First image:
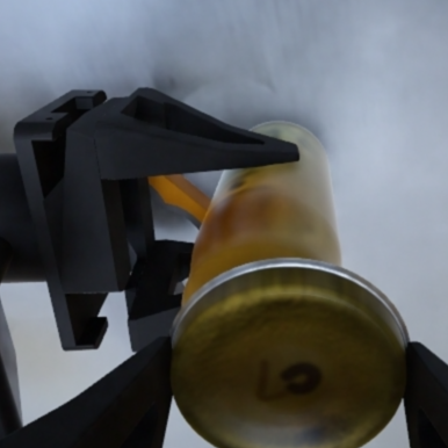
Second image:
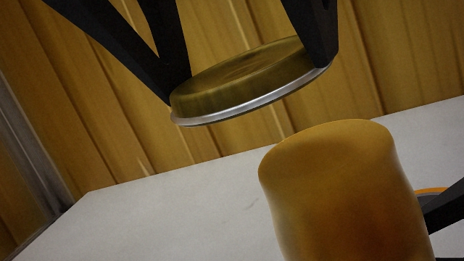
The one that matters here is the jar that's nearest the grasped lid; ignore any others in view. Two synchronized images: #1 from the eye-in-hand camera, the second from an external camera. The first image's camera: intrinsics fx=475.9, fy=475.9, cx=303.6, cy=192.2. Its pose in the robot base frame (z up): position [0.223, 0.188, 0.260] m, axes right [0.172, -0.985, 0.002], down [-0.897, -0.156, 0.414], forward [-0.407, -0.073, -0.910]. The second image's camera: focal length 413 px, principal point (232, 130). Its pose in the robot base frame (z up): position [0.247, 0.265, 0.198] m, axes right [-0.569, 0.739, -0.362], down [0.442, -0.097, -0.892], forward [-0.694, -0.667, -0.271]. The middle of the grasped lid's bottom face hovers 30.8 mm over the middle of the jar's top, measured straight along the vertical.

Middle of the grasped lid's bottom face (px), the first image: (289, 357)
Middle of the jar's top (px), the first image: (260, 321)
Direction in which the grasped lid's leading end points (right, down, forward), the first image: [-0.01, -0.39, 0.92]
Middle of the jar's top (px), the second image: (318, 144)
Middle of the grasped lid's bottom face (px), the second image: (252, 88)
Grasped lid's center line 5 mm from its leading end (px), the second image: (246, 75)
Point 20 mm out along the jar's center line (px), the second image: (302, 96)
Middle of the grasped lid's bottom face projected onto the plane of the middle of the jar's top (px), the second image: (281, 166)
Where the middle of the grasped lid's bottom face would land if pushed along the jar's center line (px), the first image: (292, 283)
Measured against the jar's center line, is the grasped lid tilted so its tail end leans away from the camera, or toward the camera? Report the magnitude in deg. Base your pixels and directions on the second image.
Toward, 1.0 degrees
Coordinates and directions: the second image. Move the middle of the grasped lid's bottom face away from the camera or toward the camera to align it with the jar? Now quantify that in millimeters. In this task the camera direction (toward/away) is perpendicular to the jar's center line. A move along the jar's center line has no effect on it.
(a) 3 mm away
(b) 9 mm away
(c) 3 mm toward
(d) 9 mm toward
b
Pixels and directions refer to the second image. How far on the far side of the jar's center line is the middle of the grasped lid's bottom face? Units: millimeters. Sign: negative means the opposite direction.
-9
